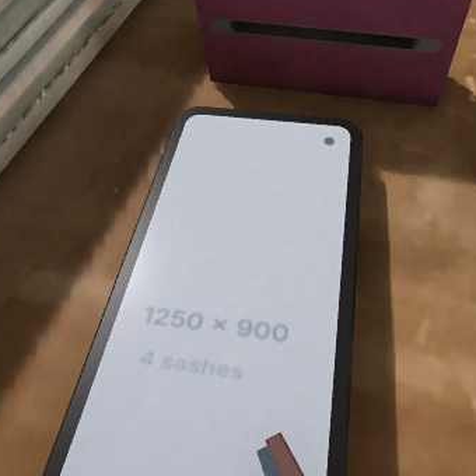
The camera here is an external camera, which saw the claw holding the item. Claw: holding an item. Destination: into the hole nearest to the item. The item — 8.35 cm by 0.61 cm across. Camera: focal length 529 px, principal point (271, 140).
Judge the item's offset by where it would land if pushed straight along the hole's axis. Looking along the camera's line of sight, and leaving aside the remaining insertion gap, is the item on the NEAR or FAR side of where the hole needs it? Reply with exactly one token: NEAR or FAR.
FAR

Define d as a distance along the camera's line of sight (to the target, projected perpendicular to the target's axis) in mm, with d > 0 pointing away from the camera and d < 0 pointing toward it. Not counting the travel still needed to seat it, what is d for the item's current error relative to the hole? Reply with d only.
25.8

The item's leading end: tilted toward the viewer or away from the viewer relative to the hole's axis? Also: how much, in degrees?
Away, 5.8°

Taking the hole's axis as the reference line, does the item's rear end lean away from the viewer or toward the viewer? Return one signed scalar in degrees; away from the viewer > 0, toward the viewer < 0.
-5.8

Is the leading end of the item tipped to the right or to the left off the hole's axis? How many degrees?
Left, 1.5°

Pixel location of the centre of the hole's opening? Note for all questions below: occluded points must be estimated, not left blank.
(321, 34)

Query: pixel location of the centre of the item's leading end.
(271, 114)

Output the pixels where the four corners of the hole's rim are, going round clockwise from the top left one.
(229, 20), (419, 38), (416, 49), (231, 31)

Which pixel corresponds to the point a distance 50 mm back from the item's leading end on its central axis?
(251, 205)

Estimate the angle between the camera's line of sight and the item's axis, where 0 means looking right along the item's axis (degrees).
46.5°

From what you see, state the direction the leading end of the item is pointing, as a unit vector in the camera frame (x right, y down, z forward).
[0.15, -0.74, 0.65]

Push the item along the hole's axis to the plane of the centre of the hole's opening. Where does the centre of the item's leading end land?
(282, 67)
